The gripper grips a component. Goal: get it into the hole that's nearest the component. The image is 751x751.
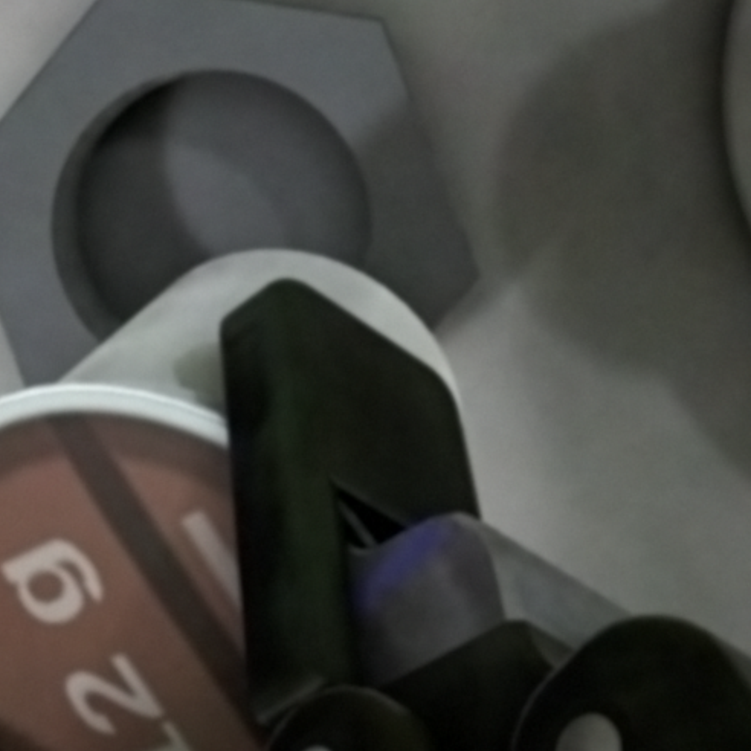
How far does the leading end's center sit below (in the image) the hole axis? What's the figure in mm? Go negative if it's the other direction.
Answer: 16

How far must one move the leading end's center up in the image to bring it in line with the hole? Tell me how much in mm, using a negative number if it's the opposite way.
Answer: 16

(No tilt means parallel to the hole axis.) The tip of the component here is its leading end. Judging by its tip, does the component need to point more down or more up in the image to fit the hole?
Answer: down

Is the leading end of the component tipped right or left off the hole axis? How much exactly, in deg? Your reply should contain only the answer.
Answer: right, 14°

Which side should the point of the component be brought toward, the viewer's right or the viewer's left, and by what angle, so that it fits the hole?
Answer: The viewer's left, 14°
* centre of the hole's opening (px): (209, 229)
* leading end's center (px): (294, 405)
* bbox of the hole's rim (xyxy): [50, 67, 371, 389]
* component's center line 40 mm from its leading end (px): (159, 617)
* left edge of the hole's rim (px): (50, 227)
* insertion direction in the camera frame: [0.13, -0.02, 0.99]
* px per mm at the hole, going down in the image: 8.1
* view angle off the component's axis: 32°
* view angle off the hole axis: 7°

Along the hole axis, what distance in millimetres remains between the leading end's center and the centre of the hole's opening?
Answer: Hard to tell from nearly end-on: roughly 10 to 32 mm. A side view would help.
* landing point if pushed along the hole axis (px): (304, 362)
